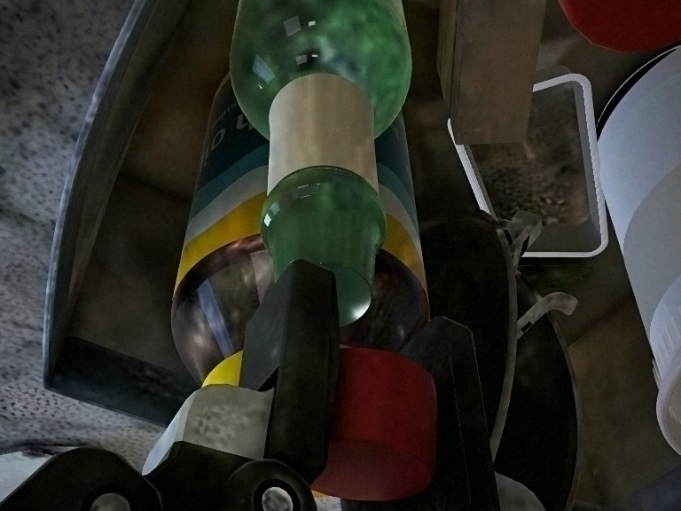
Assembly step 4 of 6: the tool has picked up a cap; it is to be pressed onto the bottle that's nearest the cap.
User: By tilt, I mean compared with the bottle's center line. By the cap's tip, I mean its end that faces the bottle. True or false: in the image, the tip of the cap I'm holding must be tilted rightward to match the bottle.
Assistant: False

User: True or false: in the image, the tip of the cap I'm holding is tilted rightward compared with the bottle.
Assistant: True

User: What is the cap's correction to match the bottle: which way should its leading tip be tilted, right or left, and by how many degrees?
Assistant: Left, 8 degrees

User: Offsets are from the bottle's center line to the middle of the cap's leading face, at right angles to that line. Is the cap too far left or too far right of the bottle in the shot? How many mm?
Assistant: Right, 6.3 mm

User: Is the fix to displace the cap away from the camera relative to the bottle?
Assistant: Yes

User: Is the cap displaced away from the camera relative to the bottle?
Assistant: No

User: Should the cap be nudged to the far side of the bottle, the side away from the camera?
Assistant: Yes

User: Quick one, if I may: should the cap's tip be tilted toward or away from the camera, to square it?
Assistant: Away
